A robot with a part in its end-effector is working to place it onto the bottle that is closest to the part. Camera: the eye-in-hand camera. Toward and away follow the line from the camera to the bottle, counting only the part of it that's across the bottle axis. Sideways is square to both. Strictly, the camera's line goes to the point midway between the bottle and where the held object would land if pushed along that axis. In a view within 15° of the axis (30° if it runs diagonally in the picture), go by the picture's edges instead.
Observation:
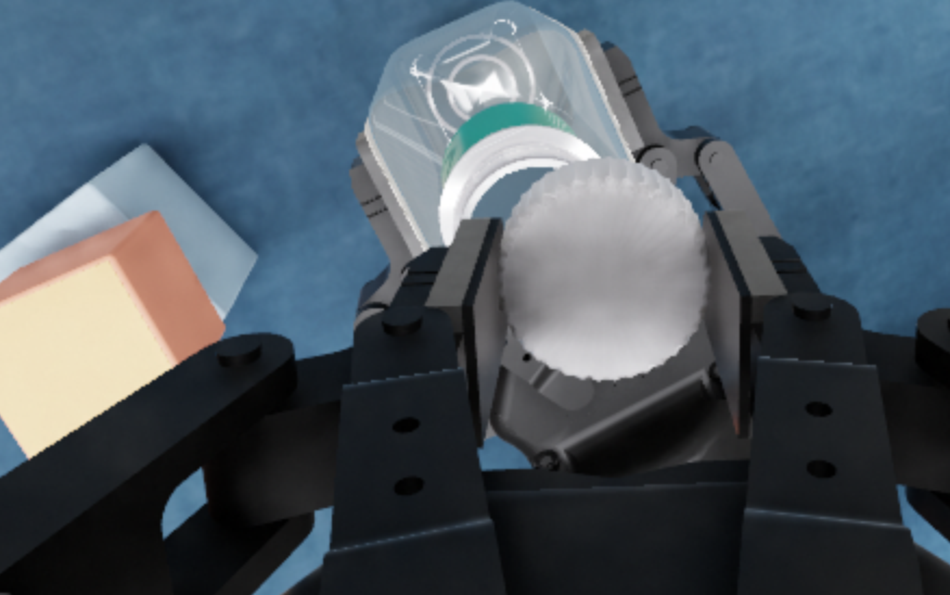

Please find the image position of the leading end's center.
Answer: [603, 253]

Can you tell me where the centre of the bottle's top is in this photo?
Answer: [538, 234]

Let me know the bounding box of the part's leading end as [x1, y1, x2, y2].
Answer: [501, 155, 704, 347]

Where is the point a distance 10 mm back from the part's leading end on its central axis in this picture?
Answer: [603, 274]

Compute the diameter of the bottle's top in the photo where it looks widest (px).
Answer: 158

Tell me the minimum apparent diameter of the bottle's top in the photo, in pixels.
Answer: 146

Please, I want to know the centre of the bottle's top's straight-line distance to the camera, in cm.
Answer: 17.3 cm

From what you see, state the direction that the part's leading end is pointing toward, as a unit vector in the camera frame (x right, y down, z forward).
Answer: [-0.03, -0.20, 0.98]

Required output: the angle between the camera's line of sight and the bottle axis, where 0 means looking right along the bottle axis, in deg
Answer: 20

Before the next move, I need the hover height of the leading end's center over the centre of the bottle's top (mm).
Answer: 14.6

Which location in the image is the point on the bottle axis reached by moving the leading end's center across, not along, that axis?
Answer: [549, 259]

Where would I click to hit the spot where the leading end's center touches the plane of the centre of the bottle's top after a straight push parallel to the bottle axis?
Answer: [588, 229]

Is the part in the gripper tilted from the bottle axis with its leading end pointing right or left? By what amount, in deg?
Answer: 10° right

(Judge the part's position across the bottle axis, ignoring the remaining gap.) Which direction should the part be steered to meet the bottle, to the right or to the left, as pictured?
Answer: It should be steered to the left.

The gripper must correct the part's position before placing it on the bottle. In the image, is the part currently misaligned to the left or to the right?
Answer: To the right

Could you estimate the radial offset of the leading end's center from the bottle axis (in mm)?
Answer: 9.9
